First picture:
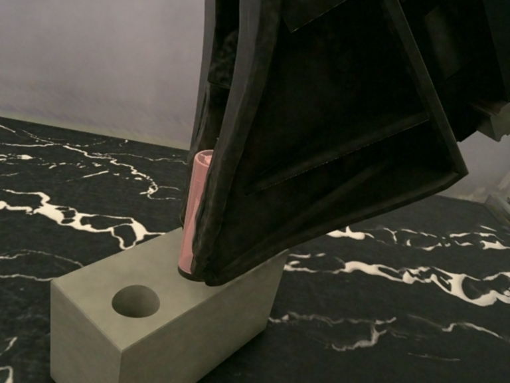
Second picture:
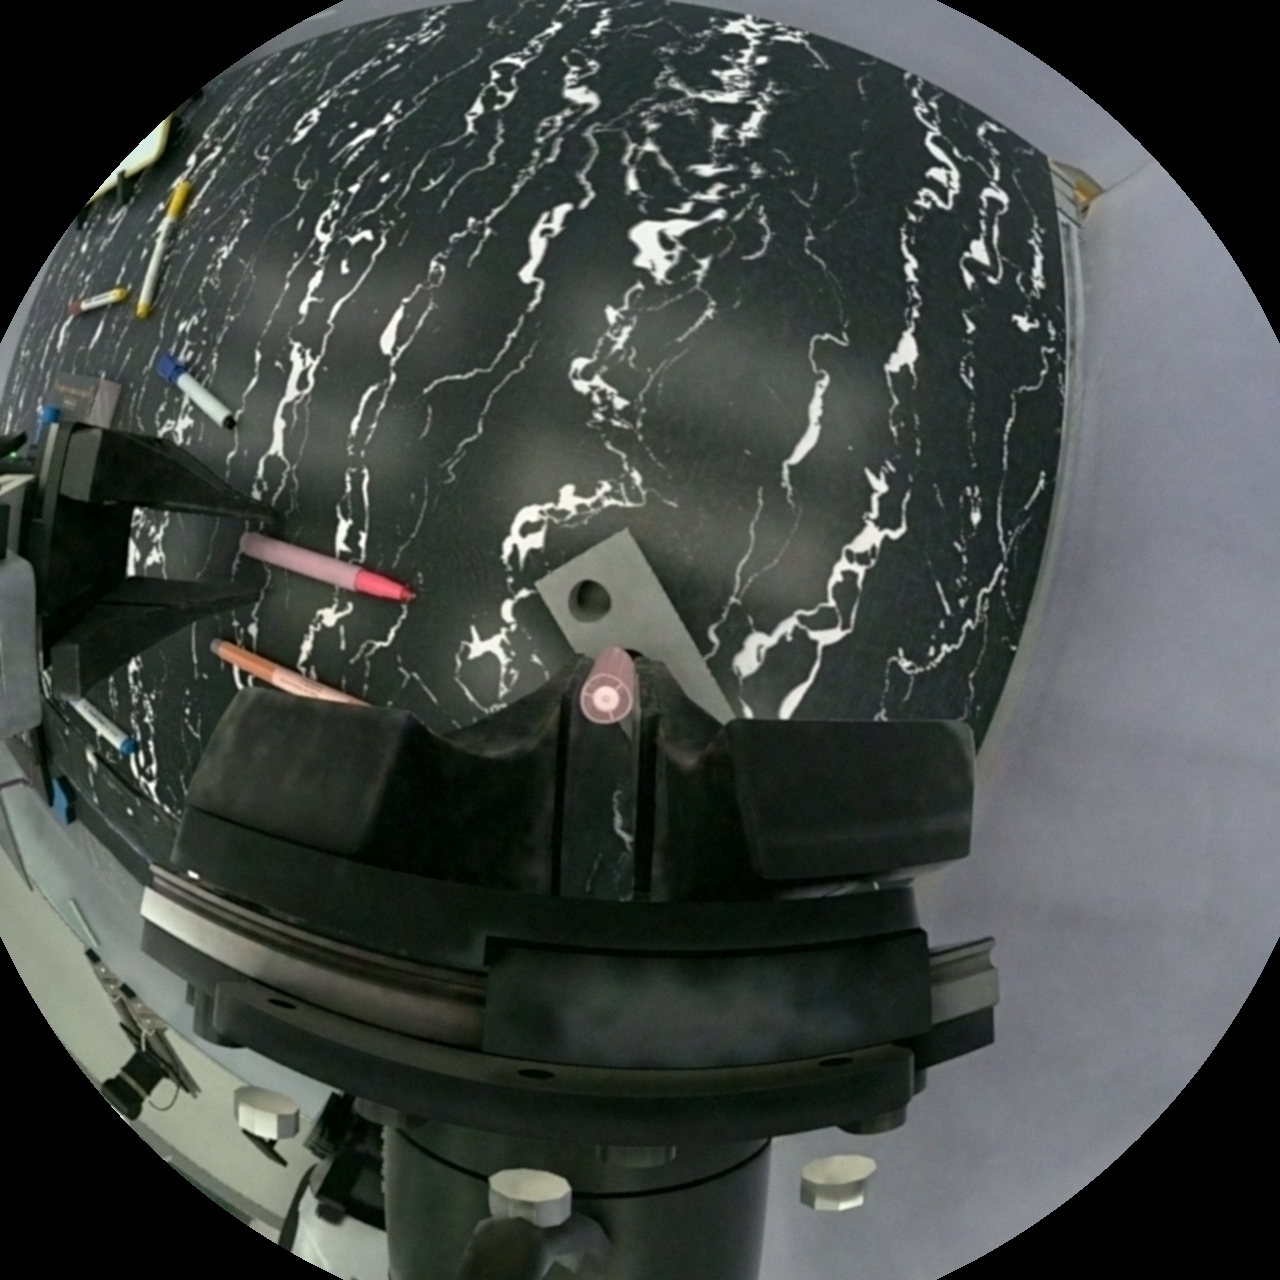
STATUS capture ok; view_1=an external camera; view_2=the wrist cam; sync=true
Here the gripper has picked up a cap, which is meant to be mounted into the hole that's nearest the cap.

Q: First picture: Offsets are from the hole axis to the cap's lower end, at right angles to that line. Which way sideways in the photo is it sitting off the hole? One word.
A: left
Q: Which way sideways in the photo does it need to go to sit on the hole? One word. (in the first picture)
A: right
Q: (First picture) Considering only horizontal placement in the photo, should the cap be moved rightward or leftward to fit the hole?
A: It should be moved rightward.
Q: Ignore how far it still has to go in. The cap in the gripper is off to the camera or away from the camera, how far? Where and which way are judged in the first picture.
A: To the camera, 5.6 mm.
